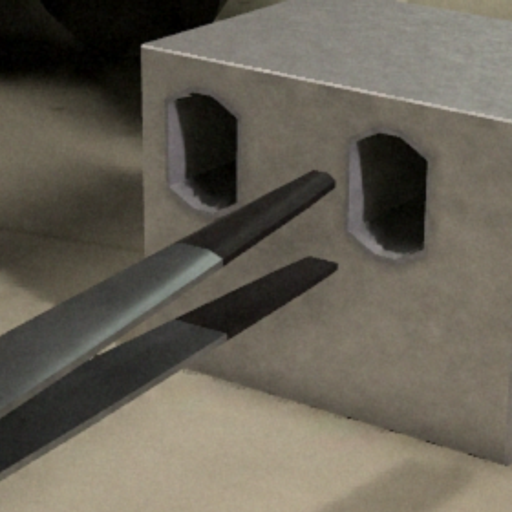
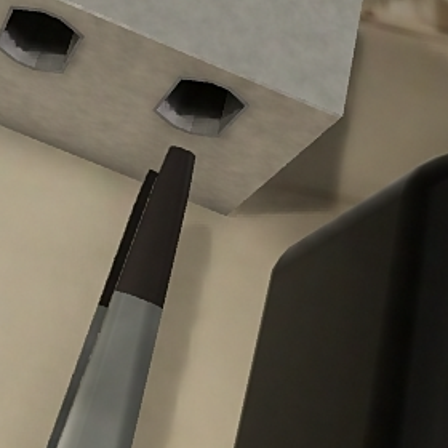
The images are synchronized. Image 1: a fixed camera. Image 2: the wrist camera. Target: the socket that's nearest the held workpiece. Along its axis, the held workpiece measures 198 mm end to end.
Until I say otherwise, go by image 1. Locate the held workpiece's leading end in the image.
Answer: (322, 222)
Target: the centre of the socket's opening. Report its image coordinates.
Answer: (386, 196)
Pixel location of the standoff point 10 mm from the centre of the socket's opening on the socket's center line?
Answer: (351, 213)
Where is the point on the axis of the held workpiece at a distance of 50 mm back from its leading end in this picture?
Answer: (102, 348)
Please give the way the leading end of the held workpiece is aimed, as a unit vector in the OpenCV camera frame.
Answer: [0.53, -0.37, 0.77]
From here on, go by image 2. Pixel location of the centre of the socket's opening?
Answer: (199, 108)
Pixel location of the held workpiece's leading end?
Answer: (171, 163)
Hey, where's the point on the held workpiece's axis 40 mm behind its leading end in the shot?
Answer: (114, 360)
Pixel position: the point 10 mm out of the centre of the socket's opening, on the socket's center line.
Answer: (189, 149)
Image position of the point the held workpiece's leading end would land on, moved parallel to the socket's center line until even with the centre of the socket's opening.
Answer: (186, 104)
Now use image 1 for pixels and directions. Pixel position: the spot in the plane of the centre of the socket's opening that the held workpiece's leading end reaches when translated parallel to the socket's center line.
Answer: (372, 198)
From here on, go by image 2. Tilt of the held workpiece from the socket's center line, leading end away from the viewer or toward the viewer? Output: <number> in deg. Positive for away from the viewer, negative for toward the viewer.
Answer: -3
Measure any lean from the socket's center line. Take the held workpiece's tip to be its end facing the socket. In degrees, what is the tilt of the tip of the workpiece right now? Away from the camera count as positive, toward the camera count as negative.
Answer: -3°
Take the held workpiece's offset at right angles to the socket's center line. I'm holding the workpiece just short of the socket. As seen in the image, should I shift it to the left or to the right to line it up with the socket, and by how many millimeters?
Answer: To the right, 2.7 mm
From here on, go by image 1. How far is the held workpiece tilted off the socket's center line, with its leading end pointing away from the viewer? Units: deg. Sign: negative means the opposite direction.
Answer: -2
